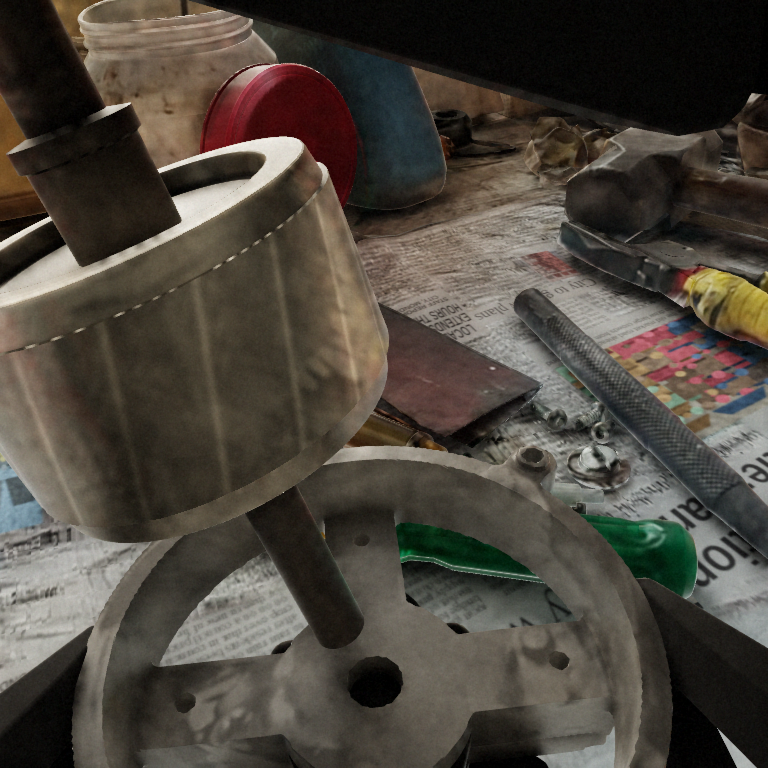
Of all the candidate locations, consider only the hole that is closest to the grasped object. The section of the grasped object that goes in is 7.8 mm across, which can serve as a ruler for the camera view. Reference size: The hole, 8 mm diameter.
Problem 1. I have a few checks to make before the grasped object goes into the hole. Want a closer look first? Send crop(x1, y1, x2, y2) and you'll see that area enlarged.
crop(170, 478, 460, 768)
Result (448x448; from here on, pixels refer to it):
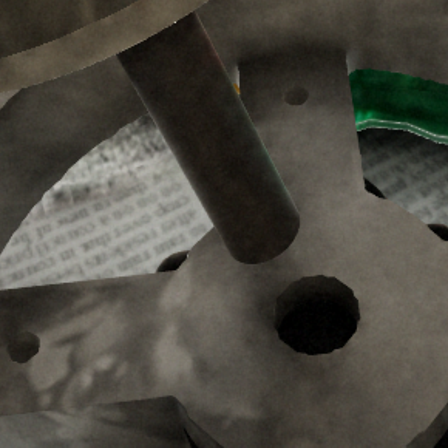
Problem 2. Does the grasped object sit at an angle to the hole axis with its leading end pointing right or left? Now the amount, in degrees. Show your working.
Leading end at [263, 230]
20 mm back along its center line: [185, 86]
If it were straight, that would be at [246, 91]
The difference has a component of 62.3 px left
At about 11.26 px/mm, that's 62.3 / 11.26 = 5.5 mm
Its top leans asin(5.5 / 20) = 16° that way, so its leading end points right
Answer: 16 deg right
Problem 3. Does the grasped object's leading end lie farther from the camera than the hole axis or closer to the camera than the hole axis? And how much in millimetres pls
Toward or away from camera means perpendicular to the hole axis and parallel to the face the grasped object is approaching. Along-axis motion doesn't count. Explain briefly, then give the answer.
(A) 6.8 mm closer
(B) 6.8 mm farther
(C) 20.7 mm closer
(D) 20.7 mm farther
Leading end at [263, 230], hole at [316, 313]
Gap along the axis ≈ 4.5 mm
Pushed straight in, it lands at [266, 258]
Its miss has a component of 61.6 px farther from the camera
Scale that way ≈ 9.01 px/mm
Offset = 61.6 / 9.01 = 6.8 mm
Answer: B
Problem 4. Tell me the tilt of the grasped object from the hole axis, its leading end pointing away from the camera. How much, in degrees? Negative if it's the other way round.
-7
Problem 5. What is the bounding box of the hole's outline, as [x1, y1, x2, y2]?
[274, 276, 358, 354]
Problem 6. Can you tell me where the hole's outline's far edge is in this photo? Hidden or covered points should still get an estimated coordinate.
[312, 276]
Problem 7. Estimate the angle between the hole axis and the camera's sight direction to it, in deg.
32
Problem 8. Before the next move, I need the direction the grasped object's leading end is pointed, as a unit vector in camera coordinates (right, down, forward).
[0.32, 0.81, 0.49]
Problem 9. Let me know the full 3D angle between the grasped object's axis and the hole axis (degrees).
17
